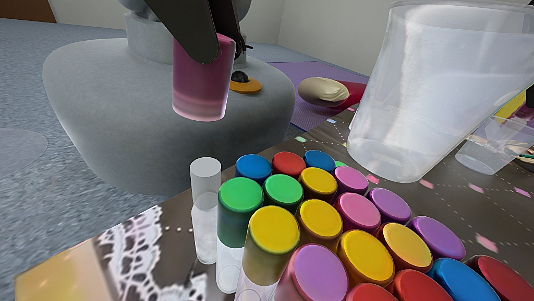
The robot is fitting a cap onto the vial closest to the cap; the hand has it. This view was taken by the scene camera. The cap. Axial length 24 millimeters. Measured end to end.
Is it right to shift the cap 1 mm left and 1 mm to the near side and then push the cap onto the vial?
Not yet. That move goes the wrong way. Tilt the cap's tail end 7 deg left, pivoting on its leading end. Shift the cap 1 mm right and 1 mm to the near side. Then guide it straight on.
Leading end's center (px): (199, 109)
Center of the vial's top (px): (205, 166)
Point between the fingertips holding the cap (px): (226, 63)
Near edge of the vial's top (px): (206, 177)
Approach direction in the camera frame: [-0.17, 0.80, 0.58]
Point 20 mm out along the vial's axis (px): (204, 124)
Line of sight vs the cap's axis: 65 deg
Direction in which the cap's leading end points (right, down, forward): [-0.28, 0.80, 0.54]
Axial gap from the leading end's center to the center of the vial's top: 25 mm
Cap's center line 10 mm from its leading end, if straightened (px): (198, 80)
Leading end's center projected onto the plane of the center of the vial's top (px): (202, 165)
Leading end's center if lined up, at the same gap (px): (204, 111)
